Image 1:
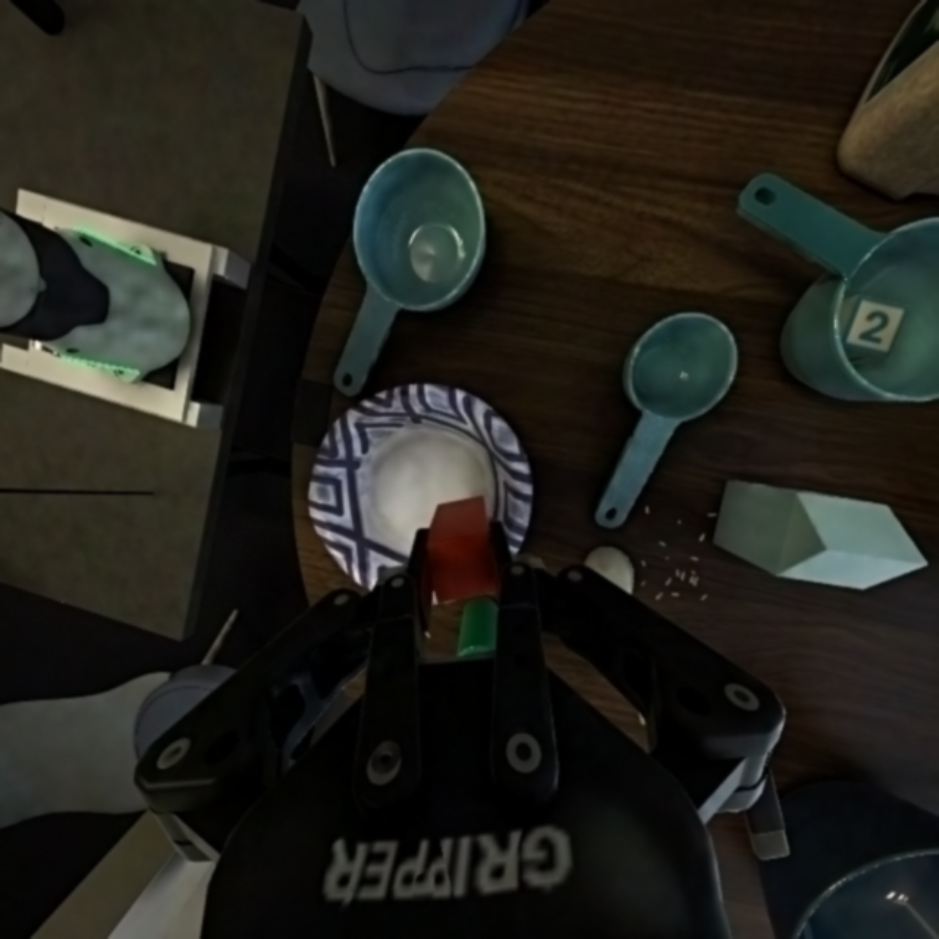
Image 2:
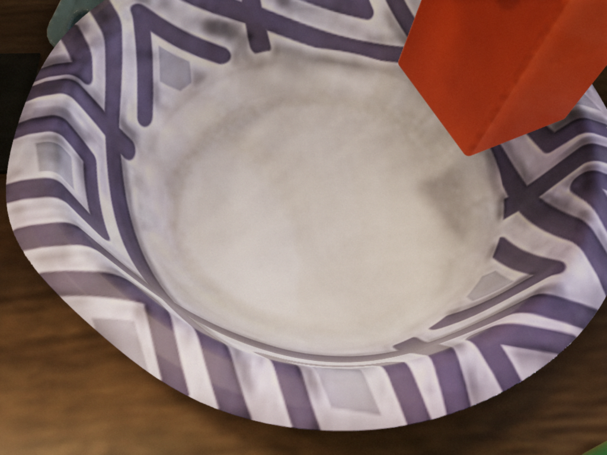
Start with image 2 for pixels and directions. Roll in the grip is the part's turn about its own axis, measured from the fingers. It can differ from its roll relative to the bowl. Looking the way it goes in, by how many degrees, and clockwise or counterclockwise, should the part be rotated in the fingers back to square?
It should be rotated 7° clockwise back to square.
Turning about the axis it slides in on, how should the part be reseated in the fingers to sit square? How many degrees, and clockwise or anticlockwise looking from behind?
7 degrees clockwise
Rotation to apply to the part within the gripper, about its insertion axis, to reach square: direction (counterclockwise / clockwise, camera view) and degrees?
clockwise, 7°
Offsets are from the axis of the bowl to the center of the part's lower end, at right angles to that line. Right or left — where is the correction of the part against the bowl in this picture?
Left
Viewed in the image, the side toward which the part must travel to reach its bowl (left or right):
Left
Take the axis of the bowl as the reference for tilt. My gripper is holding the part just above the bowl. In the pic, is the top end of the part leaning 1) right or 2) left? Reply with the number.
1
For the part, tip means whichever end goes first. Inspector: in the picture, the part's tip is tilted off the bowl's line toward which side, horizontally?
Left
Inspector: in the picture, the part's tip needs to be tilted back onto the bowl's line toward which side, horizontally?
Right
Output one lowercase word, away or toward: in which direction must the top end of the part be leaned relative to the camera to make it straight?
away
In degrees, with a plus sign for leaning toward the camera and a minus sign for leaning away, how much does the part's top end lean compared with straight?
+2°
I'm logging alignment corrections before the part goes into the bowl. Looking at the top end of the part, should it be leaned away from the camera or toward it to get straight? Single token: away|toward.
away
